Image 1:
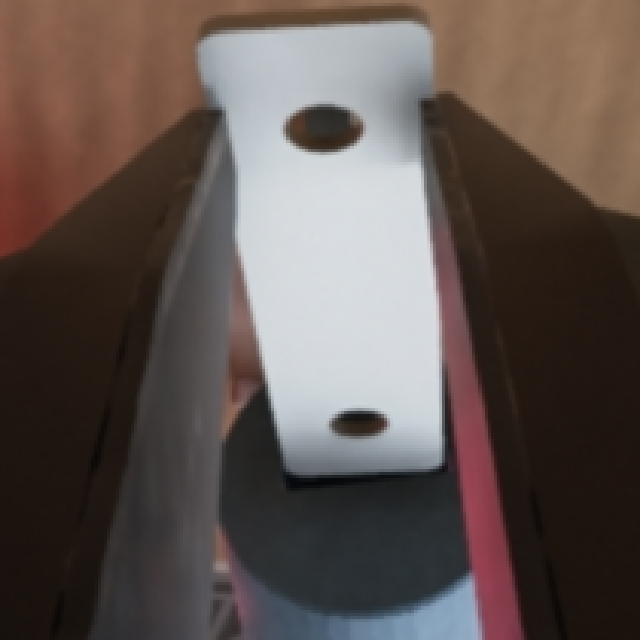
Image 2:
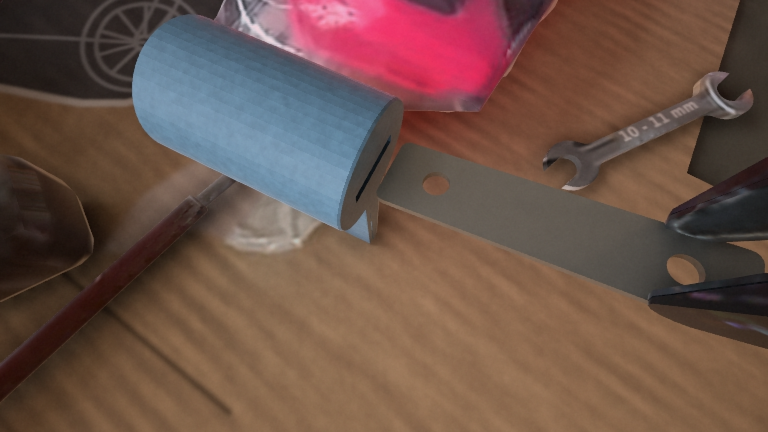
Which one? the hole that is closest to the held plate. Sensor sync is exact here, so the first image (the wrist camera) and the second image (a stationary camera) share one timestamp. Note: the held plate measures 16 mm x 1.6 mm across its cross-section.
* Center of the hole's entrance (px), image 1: (365, 466)
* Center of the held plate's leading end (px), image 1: (364, 465)
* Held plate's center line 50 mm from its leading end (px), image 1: (330, 178)
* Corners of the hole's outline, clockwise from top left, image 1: (281, 461), (447, 442), (452, 471), (282, 491)
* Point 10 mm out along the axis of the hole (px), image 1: (359, 406)
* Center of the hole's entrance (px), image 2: (373, 168)
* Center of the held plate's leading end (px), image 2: (390, 169)
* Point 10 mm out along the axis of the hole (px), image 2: (413, 185)
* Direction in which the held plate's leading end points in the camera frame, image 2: [-0.89, -0.35, 0.29]
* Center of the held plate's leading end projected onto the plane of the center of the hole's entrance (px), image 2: (374, 162)
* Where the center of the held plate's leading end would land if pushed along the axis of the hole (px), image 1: (367, 488)

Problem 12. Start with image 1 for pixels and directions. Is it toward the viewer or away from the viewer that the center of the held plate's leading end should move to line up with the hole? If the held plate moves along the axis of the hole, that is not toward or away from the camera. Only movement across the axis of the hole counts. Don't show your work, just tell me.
Away

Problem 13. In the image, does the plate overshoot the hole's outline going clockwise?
Yes.

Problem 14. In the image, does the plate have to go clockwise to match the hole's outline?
No.

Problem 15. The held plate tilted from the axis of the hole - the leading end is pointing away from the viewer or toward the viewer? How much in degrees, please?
Away, 11°

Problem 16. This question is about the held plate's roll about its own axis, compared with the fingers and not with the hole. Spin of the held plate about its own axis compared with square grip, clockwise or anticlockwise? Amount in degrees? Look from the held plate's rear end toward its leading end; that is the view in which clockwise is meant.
Clockwise, 1°
